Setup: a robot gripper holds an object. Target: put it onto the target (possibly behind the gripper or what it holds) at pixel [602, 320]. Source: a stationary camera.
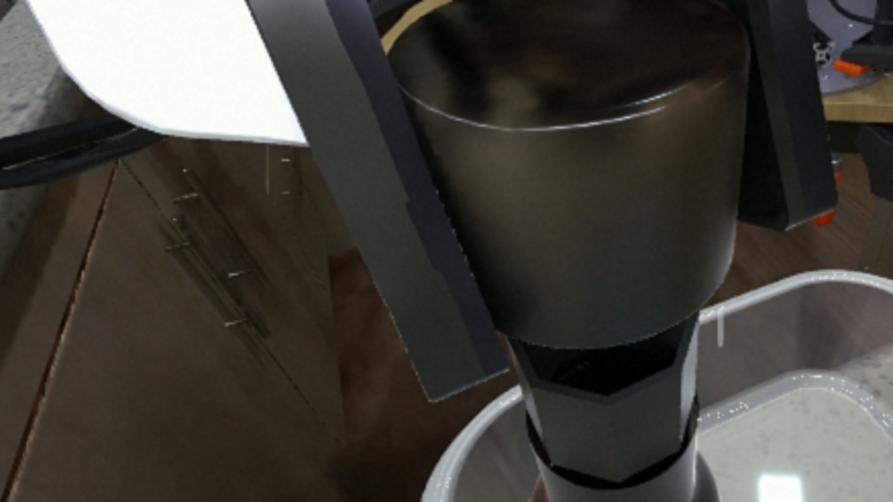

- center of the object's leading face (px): (593, 239)
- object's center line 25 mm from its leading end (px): (565, 35)
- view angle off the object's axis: 49.7°
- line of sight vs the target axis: 40.3°
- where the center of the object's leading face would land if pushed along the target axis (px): (604, 338)
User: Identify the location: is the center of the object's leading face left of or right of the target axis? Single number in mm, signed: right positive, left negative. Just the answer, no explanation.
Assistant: 0.1
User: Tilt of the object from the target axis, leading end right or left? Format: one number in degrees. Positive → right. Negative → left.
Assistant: 1.0
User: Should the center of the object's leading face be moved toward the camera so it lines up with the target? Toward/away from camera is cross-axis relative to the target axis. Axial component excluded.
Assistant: no
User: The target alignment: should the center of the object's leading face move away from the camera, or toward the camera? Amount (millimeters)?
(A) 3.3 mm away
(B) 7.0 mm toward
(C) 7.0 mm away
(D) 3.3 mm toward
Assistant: A
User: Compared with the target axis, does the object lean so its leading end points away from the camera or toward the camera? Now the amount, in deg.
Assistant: toward, 1.4°
